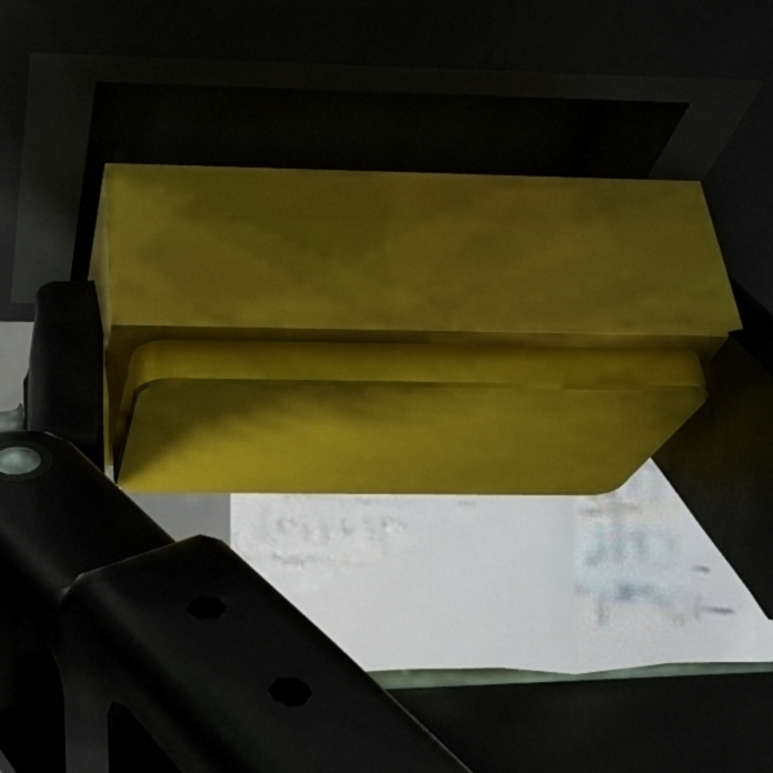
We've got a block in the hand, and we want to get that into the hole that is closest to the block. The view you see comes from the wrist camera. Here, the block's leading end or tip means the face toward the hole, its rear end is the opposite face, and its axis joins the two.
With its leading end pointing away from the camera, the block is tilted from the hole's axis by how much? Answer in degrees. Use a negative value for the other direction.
-6

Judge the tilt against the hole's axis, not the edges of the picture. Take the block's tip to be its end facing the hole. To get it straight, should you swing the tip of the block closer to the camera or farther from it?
farther

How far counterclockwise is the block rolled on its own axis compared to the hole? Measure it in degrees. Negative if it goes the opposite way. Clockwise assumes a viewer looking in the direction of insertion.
1

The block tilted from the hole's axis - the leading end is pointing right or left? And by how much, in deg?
Right, 4°

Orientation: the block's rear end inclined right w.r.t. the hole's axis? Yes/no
No

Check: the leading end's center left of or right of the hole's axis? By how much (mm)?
Left, 0.5 mm

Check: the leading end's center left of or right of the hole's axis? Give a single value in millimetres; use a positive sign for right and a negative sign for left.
-0.5

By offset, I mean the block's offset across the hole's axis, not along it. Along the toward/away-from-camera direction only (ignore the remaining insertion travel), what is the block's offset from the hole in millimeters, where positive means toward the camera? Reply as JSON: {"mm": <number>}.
{"mm": -2.3}

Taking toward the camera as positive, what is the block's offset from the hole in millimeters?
-2.3 mm

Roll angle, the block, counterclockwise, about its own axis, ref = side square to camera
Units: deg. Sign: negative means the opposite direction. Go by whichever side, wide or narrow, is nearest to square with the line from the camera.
-19
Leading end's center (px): (371, 255)
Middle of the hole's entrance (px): (362, 199)
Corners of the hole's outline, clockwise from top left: (95, 81), (690, 102), (578, 294), (69, 285)
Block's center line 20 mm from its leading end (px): (394, 412)
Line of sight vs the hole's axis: 49°
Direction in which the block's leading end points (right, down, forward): [-0.04, -0.87, 0.49]
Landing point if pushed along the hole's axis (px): (361, 213)
